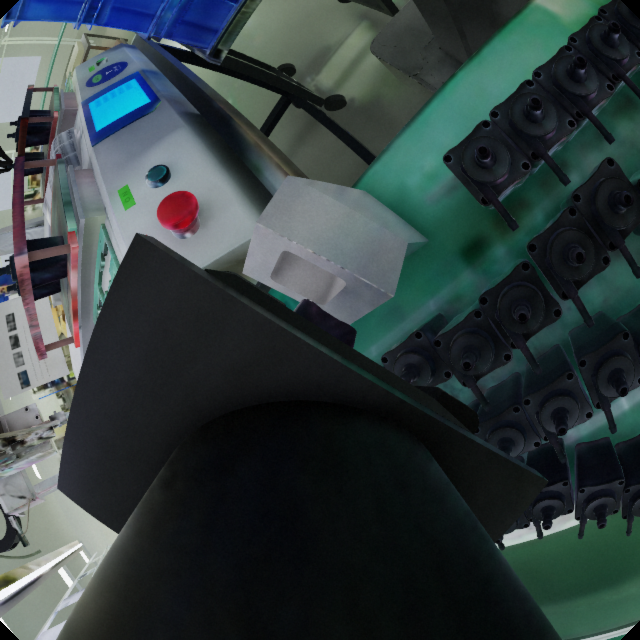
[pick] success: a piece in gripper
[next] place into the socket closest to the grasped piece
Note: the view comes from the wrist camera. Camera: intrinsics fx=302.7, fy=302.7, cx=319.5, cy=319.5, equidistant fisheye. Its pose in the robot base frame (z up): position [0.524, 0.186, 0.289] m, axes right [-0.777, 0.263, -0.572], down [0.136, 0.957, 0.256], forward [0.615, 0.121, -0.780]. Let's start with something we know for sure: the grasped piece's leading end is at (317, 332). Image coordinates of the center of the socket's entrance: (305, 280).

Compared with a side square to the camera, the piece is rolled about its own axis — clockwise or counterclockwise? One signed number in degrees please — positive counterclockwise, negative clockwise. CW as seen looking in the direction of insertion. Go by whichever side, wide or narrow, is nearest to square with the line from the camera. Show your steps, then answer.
Across its leading end, its midline runs from (290, 316) to (343, 348)
Square to the camera, that would run from (289, 319) to (345, 345)
So it's rolled about 9° clockwise
So: -9
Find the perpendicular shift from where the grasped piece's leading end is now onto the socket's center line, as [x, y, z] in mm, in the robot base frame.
[12.6, -12.1, 9.0]
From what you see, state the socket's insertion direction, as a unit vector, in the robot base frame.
[-0.14, -0.68, -0.72]
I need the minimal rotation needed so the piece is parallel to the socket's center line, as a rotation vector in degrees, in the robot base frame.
[-19, 14, -10]
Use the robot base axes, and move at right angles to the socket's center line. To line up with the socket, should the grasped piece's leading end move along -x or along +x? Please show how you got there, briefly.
Move right ≈ -19.6 mm, along [-0.63, 0.62, -0.46]
Move farther from the camera ≈ 0.2 mm, along [0.76, 0.40, -0.52]
x: -19.6 × -0.63 + 0.2 × 0.76 = 12.5 mm
So: +x
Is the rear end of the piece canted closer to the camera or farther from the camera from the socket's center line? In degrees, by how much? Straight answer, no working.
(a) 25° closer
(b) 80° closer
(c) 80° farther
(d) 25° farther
a
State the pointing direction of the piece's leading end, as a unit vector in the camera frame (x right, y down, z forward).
[0.29, -0.60, 0.75]
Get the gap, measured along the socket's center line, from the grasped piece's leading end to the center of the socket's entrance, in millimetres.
29.9
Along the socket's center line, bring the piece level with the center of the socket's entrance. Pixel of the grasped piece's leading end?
(333, 292)
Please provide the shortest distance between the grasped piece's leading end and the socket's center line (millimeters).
19.6
